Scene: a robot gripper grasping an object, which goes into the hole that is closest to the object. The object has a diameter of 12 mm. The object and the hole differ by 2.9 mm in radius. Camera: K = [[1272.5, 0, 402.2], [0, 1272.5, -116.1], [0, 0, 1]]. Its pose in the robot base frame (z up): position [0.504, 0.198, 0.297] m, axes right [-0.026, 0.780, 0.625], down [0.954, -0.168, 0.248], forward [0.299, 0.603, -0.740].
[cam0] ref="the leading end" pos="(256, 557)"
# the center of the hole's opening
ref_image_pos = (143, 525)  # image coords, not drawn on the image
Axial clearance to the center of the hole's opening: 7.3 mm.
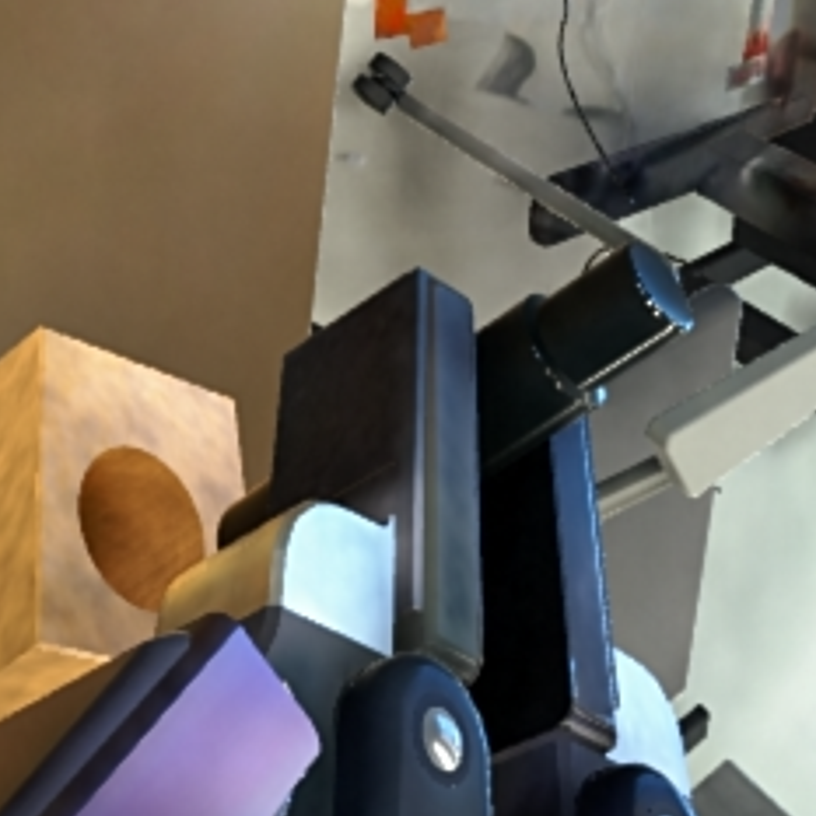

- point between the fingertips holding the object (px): (429, 358)
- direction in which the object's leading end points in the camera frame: [-0.72, 0.62, 0.31]
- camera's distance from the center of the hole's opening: 15.8 cm
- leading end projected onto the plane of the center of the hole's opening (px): (210, 589)

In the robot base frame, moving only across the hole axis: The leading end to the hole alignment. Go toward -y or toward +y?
-y

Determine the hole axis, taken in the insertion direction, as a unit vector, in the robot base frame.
[0.70, -0.50, -0.51]

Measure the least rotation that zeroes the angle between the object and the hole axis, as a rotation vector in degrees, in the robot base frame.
[-1, -1, -1]

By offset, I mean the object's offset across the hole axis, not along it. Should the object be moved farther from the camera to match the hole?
No

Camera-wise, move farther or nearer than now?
Nearer
